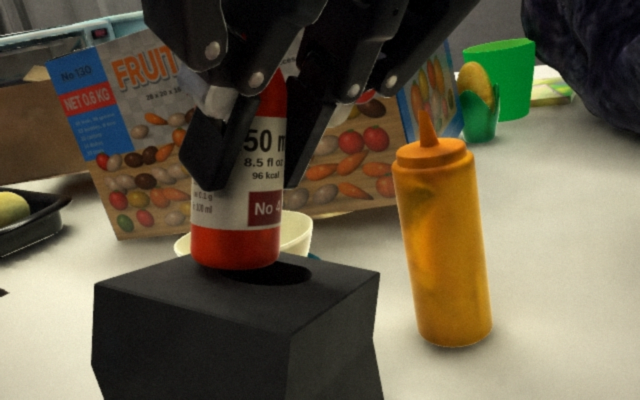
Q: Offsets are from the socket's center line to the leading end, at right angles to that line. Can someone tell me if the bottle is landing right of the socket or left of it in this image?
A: It's landing left of it.
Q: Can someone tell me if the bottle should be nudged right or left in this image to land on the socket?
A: It should be nudged right.
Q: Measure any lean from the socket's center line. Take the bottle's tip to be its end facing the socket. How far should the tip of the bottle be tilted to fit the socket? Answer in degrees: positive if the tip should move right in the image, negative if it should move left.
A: -3°
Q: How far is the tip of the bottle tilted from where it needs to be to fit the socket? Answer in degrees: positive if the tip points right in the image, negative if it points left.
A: +3°
